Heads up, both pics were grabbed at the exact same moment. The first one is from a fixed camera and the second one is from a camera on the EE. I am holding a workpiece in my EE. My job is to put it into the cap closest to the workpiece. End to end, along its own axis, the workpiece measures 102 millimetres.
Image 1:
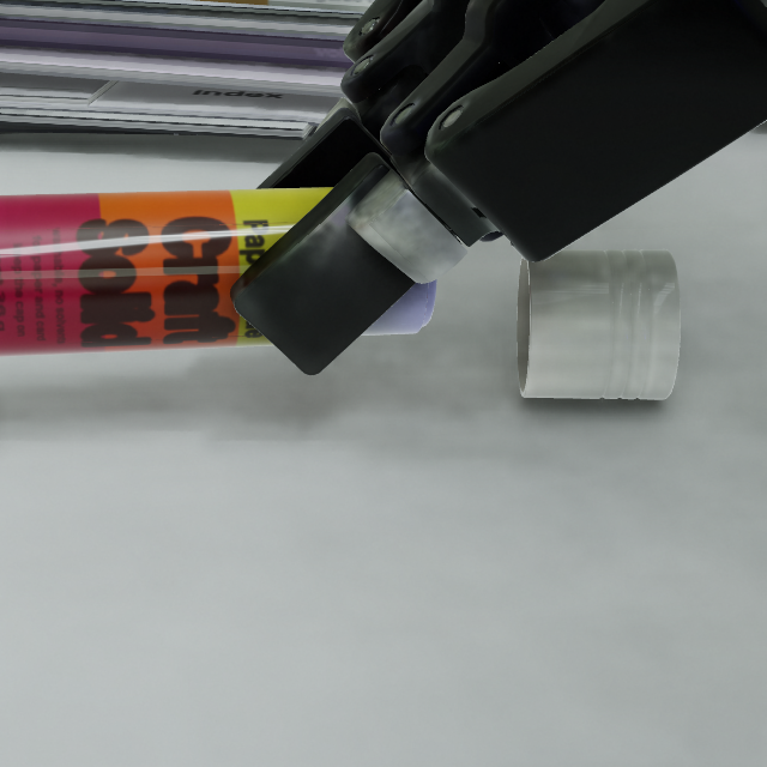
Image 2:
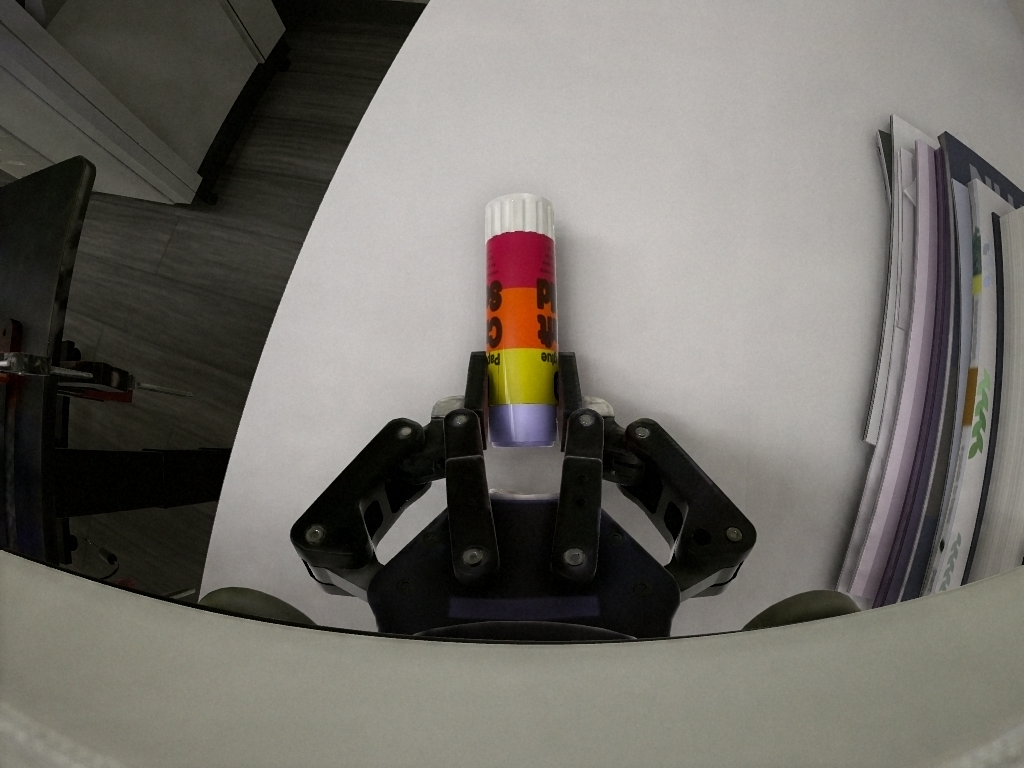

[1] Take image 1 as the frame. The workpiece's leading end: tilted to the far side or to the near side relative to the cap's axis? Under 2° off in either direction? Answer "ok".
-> Far side
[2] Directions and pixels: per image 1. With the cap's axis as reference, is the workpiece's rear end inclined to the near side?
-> Yes
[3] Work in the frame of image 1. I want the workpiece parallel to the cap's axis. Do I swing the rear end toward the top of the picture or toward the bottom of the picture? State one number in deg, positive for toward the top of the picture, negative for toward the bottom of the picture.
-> 2
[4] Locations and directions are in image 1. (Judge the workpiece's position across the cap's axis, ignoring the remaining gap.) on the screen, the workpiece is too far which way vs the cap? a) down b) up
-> b
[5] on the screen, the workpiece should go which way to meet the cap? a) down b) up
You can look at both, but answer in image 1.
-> a
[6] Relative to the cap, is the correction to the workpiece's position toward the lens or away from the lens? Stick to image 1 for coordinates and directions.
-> Away from the lens
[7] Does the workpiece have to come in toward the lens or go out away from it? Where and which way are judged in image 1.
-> out
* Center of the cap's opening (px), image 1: (523, 323)
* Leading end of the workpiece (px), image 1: (423, 262)
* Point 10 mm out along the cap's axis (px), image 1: (472, 323)
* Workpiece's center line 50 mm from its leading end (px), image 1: (159, 271)
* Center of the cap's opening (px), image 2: (523, 495)
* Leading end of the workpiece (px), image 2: (523, 446)
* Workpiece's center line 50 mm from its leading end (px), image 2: (521, 323)
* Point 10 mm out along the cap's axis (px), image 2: (528, 471)
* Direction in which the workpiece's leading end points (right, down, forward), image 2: [0.01, 0.99, -0.12]
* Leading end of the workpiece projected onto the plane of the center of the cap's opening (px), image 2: (514, 496)
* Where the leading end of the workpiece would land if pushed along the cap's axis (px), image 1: (528, 263)
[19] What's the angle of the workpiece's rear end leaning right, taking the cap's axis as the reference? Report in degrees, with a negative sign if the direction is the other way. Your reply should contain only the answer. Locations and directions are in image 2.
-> -11
